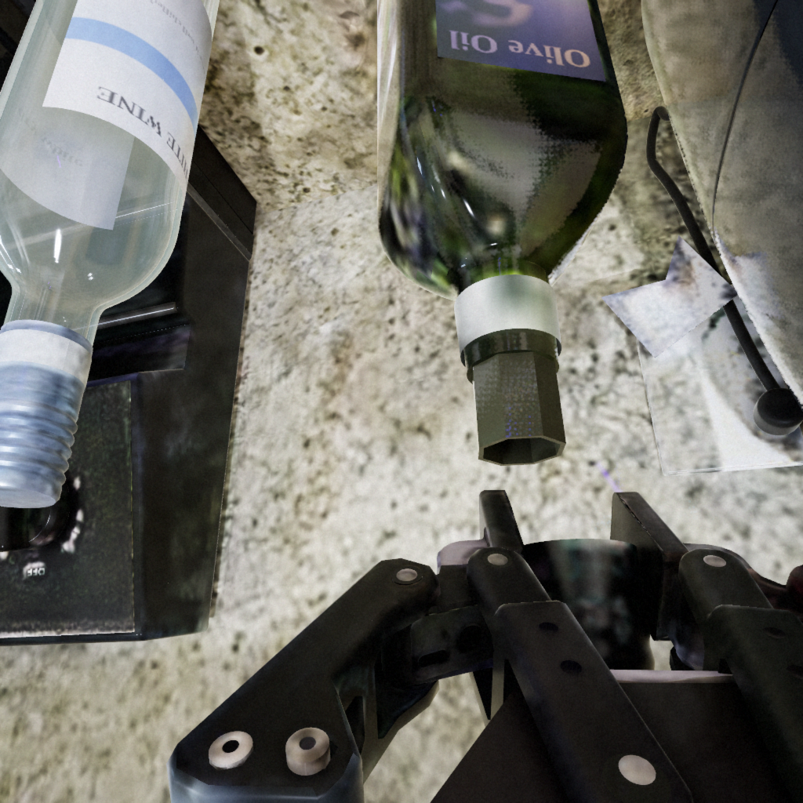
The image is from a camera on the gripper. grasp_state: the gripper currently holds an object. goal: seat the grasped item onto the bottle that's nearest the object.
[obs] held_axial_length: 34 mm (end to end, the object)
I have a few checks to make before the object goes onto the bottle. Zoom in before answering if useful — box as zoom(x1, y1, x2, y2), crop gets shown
zoom(420, 370, 730, 680)
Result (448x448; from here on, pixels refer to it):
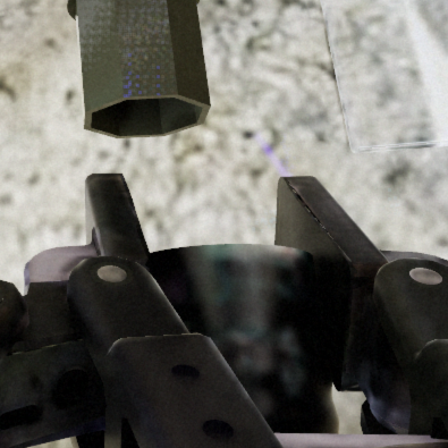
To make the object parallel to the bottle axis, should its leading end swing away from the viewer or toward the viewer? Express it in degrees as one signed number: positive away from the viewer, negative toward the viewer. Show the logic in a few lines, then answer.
Leading end at (218, 262)
10 mm back along its center line: (225, 322)
If it were straight, that would be at (226, 323)
The difference has a component of 0.1 px toward the viewer
At about 0.73 px/mm, that's 0.1 / 0.73 = 0.1 mm
Its back end leans asin(0.1 / 10) = 1° that way, so its leading end points away from the viewer
Final answer: -1
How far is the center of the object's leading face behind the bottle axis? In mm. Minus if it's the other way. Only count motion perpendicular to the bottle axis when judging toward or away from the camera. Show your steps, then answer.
Leading end at (218, 262), bottle at (145, 118)
Gap along the axis ≈ 29.8 mm
Pushed straight on, it lands at (197, 101)
Its miss has a component of 11.4 px toward the viewer
Scale that way ≈ 1.78 px/mm
Offset = 11.4 / 1.78 = 6.4 mm
Final answer: -6.4
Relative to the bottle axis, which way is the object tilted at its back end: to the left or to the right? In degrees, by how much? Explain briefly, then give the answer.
Leading end at (218, 262)
10 mm back along its center line: (225, 322)
If it were straight, that would be at (226, 323)
The difference has a component of 1.4 px to the left
At about 6.15 px/mm, that's 1.4 / 6.15 = 0.2 mm
Its back end leans asin(0.2 / 10) = 1° that way, so its leading end points to the right
Final answer: left, 1°
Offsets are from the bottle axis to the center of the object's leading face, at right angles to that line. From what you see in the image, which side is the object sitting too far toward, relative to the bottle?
The right
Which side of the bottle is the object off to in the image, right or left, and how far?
Right, 10.0 mm
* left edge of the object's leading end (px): (128, 266)
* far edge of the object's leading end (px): (218, 278)
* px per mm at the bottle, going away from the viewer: 1.7
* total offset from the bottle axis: 11.9 mm
